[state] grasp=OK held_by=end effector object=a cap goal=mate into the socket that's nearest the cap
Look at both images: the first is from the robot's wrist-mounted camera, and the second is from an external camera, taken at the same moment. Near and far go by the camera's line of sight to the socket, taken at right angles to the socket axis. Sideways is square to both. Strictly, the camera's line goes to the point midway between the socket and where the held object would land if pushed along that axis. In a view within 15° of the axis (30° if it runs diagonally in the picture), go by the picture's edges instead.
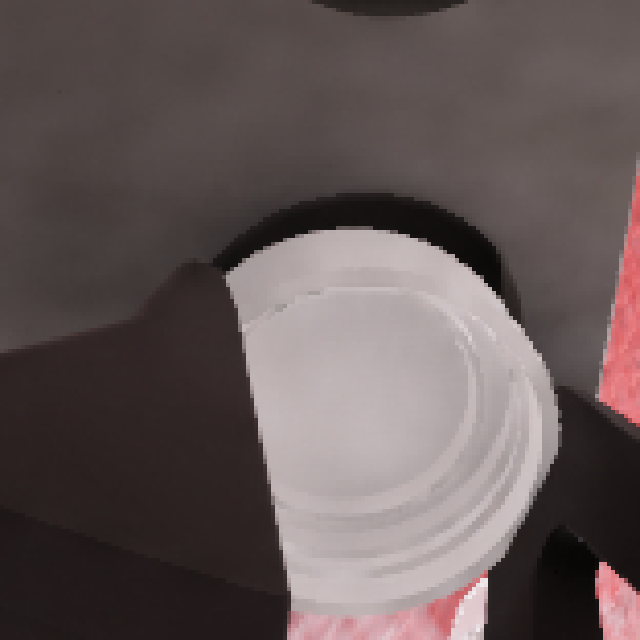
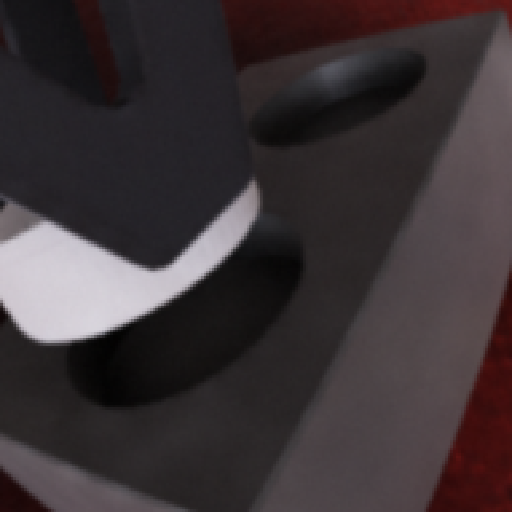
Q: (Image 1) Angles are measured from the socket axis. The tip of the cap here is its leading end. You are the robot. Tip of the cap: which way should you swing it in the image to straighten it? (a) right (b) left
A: b
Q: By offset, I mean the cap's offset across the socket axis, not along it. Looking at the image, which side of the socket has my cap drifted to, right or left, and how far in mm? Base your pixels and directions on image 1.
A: Left, 1.6 mm
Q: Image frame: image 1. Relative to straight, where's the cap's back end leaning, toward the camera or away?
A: It's leaning toward the camera.
